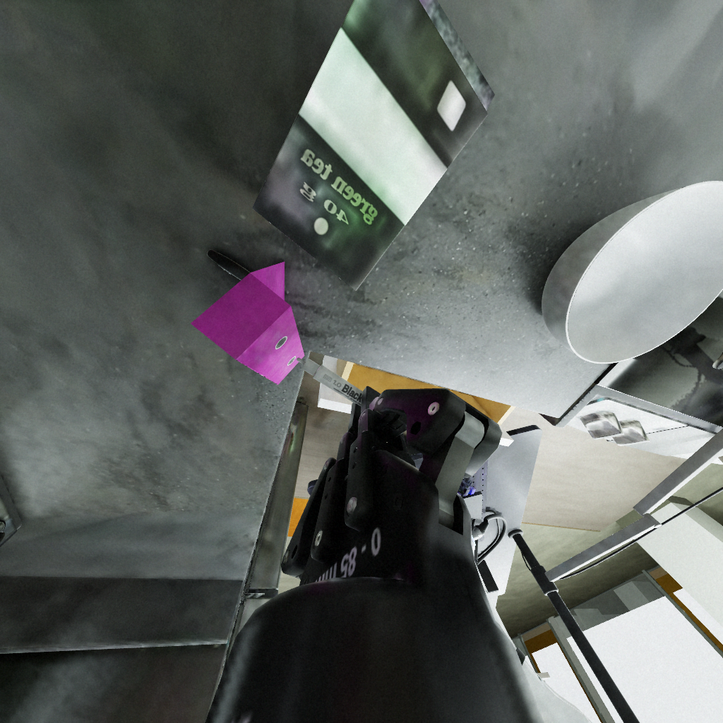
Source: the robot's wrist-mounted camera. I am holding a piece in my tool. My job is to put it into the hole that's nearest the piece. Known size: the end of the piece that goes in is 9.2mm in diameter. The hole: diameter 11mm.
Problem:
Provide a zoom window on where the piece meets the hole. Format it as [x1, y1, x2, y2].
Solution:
[240, 320, 340, 420]
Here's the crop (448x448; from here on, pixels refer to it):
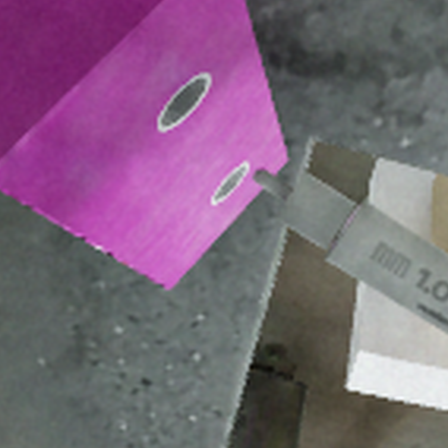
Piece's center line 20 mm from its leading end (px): (356, 236)
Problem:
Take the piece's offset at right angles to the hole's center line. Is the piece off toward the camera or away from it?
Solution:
toward
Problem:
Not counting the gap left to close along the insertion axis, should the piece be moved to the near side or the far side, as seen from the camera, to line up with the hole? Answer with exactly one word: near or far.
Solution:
far
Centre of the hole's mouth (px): (184, 102)
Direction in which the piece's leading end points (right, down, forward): [-0.82, -0.55, -0.19]
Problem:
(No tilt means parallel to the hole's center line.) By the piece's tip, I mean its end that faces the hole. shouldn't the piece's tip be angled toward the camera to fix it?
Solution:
no
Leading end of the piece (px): (253, 171)
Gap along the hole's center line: 19 mm
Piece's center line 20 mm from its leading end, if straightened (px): (347, 247)
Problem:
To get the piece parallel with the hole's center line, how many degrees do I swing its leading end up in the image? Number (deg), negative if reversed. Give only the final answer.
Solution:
7
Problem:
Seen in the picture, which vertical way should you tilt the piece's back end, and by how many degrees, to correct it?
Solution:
Down, 7°
